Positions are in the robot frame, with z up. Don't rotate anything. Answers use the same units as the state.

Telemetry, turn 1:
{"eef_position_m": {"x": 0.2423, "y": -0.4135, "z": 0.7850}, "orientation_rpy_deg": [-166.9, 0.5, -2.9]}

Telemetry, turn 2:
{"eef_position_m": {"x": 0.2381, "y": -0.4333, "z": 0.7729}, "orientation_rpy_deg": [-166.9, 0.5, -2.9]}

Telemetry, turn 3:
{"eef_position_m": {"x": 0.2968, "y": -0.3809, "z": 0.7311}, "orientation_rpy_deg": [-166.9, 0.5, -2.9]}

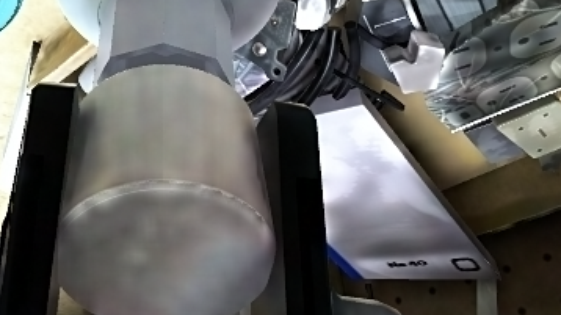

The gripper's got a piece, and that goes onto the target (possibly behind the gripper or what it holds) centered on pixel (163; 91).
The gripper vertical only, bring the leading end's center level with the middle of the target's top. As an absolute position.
{"x": 0.2968, "y": -0.3809, "z": 0.7199}
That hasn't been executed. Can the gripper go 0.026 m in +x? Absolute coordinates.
{"x": 0.3228, "y": -0.3809, "z": 0.7311}
